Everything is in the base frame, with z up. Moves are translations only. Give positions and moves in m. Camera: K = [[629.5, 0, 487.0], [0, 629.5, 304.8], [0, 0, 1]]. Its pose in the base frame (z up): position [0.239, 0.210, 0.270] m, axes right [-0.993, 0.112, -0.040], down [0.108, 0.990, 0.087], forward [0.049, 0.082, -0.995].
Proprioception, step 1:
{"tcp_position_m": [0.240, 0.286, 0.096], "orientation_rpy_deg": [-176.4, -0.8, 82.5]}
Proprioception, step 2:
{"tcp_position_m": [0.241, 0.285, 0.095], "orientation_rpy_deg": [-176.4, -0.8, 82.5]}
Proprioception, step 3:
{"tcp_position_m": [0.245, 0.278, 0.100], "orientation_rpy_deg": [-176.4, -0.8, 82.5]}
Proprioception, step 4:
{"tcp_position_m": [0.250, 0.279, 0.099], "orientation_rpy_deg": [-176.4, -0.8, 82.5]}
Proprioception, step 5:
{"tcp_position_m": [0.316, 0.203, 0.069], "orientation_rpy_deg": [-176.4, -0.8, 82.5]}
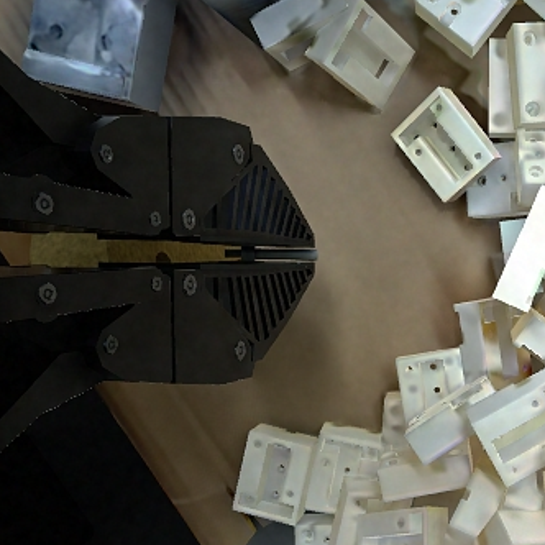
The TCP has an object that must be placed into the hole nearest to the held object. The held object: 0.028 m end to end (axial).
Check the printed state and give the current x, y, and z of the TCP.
[0.316, 0.203, 0.069]

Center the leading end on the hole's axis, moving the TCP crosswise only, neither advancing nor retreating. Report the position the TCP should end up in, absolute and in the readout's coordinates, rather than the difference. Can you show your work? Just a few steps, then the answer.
Now at [0.316, 0.203, 0.069]
Move by [0.000, 0.000, -0.004]
x: 0.316 + 0.000 = 0.316
y: 0.203 + 0.000 = 0.203
z: 0.069 - 0.004 = 0.065
So: [0.316, 0.203, 0.065]

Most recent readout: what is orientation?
[-176.4, -0.8, 82.5]
